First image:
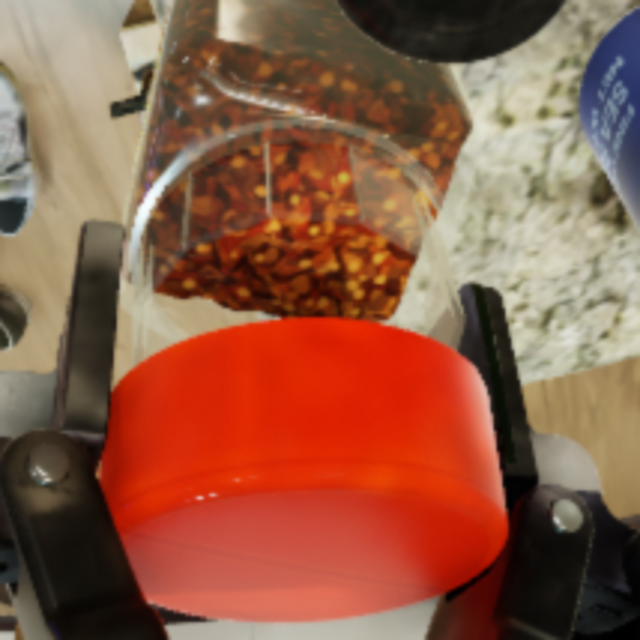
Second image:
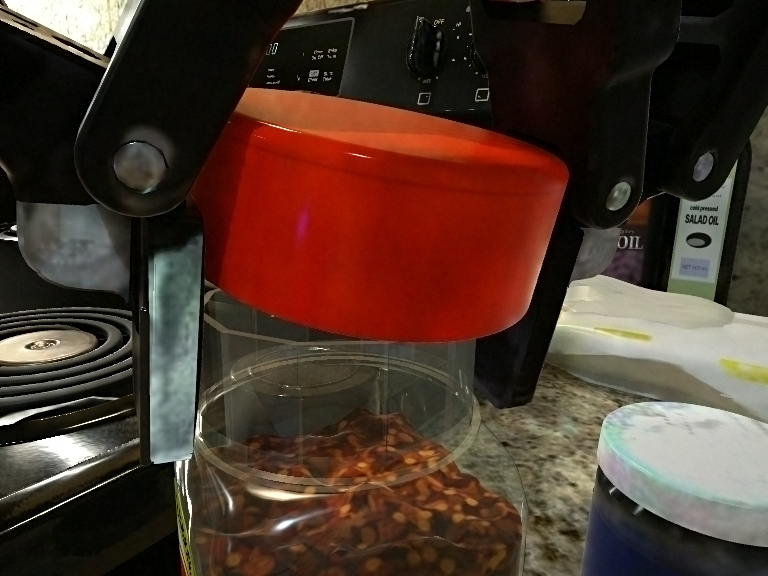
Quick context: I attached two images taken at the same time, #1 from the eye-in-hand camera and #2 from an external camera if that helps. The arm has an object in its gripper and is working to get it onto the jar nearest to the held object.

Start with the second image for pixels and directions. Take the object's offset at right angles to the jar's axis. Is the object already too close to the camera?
Yes

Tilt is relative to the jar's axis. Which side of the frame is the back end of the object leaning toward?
Right

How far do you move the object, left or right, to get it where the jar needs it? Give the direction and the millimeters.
4.5 mm left

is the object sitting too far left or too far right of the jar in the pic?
too far right

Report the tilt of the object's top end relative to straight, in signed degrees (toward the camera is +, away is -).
+10°

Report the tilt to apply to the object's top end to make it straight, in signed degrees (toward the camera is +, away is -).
-10°
